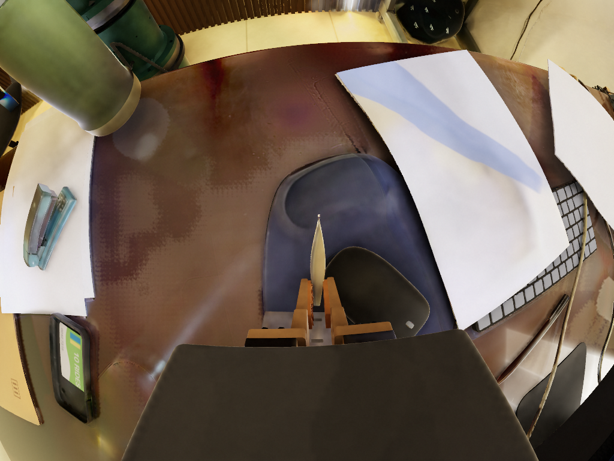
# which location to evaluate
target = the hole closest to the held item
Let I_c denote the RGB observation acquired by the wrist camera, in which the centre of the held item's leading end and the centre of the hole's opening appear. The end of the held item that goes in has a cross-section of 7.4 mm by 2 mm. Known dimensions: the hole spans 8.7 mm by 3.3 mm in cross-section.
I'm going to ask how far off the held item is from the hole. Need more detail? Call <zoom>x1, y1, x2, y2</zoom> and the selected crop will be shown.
<zoom>280, 240, 380, 340</zoom>
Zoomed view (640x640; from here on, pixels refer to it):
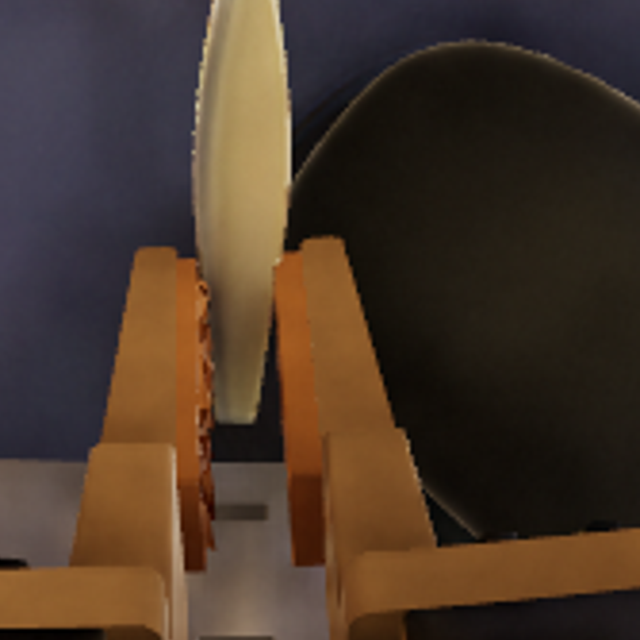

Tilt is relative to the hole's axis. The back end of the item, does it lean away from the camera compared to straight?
No

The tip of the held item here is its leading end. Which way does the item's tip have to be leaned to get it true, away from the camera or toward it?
Toward

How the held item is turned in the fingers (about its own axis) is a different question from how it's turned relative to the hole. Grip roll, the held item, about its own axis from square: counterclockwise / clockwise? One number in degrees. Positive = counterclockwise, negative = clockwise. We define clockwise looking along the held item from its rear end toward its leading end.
-1

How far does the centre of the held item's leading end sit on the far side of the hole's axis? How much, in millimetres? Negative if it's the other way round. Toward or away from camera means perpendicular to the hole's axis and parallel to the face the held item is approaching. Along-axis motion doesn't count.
0

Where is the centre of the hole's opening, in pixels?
(231, 512)

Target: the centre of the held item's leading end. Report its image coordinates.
(235, 417)

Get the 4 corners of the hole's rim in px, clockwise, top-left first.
(193, 503), (268, 503), (269, 521), (193, 521)

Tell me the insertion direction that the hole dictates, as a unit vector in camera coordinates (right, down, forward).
[0.00, 0.93, 0.36]

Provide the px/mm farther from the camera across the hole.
5.6

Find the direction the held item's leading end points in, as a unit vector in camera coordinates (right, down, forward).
[0.00, 0.89, 0.45]

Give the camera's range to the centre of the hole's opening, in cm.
20.1 cm

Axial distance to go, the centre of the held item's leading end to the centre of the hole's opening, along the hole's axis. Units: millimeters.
14 mm

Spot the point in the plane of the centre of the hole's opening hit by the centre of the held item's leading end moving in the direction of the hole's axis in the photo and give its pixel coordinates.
(232, 512)
